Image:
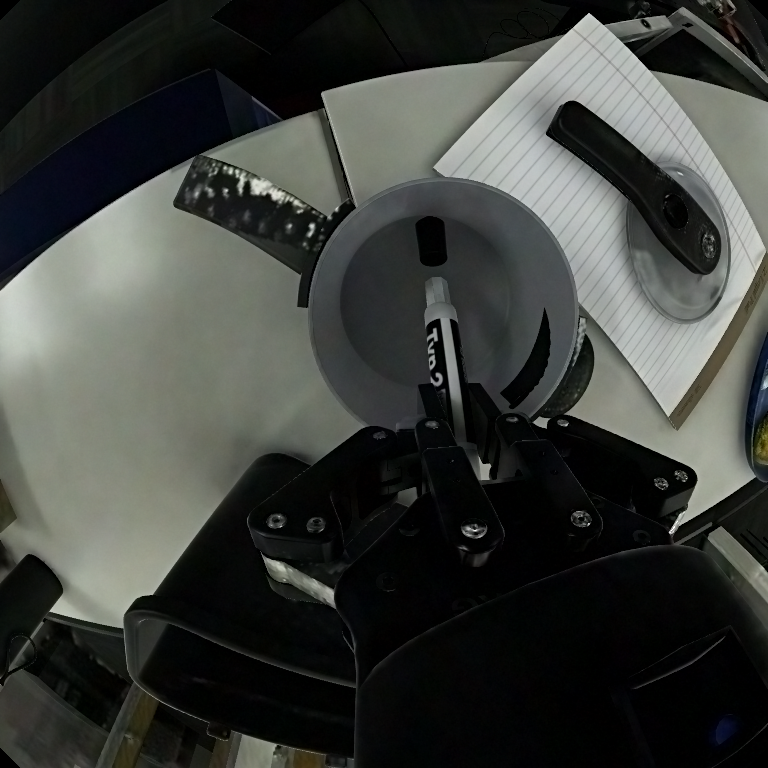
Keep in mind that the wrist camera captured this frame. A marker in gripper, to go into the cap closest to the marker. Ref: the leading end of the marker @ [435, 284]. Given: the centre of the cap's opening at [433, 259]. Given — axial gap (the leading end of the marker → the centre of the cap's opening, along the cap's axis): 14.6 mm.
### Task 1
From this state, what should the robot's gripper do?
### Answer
Tilt the marker's back end 2 degrees left and 13 degrees away from the camera, pivoting on its leading end. Shift the marker 3.7 mm toward the camera. Then guide it straight in.
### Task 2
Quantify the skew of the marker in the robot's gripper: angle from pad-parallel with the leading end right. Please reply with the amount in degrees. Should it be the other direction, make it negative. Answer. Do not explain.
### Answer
0
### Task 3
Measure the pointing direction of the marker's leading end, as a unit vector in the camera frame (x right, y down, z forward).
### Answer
[-0.03, -0.88, 0.46]
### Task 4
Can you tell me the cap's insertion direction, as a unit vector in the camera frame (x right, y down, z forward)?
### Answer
[-0.03, -0.97, 0.26]
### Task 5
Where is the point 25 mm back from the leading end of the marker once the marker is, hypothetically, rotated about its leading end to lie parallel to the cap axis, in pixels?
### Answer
[439, 325]
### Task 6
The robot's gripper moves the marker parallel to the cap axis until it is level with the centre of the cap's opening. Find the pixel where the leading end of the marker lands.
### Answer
[433, 263]
